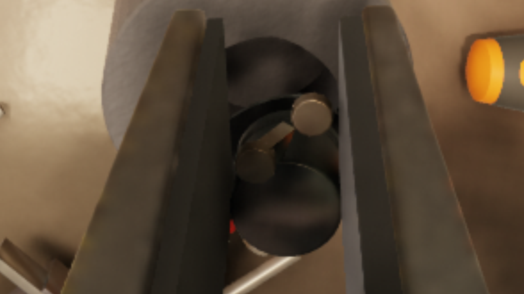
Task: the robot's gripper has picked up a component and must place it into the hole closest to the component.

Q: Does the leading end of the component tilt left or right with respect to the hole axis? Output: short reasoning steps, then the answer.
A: Leading end at (291, 155)
20 mm back along its center line: (283, 238)
If it were straight, that would be at (308, 251)
The difference has a component of 22.6 px left
At about 7.78 px/mm, that's 22.6 / 7.78 = 2.9 mm
Its back end leans asin(2.9 / 20) = 8° that way, so its leading end points right
Final answer: right

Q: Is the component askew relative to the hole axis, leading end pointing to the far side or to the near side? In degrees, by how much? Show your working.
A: Leading end at (291, 155)
20 mm back along its center line: (283, 238)
If it were straight, that would be at (308, 251)
The difference has a component of 15.4 px to the near side
At about 5.95 px/mm, that's 15.4 / 5.95 = 2.6 mm
Its back end leans asin(2.6 / 20) = 7° that way, so its leading end points to the far side
Final answer: far side, 7°

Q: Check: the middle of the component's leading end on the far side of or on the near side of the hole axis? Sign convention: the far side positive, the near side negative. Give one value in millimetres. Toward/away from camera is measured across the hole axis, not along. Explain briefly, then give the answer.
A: Leading end at (291, 155), hole at (262, 96)
Gap along the axis ≈ 12.6 mm
Pushed straight in, it lands at (282, 108)
Its miss has a component of 15.4 px to the far side
Scale that way ≈ 5.12 px/mm
Offset = 15.4 / 5.12 = 3.0 mm
Final answer: 3.0
